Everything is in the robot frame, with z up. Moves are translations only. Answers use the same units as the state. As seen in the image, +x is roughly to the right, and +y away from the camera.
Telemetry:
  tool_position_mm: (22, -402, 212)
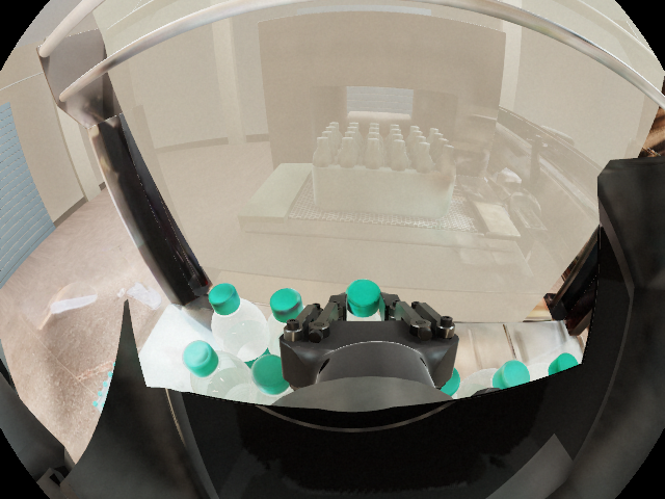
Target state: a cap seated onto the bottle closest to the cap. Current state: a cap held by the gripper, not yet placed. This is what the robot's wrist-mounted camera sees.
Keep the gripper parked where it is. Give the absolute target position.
(22, -402, 212)
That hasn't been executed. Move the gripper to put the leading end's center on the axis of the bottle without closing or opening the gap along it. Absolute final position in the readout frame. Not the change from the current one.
(22, -405, 212)
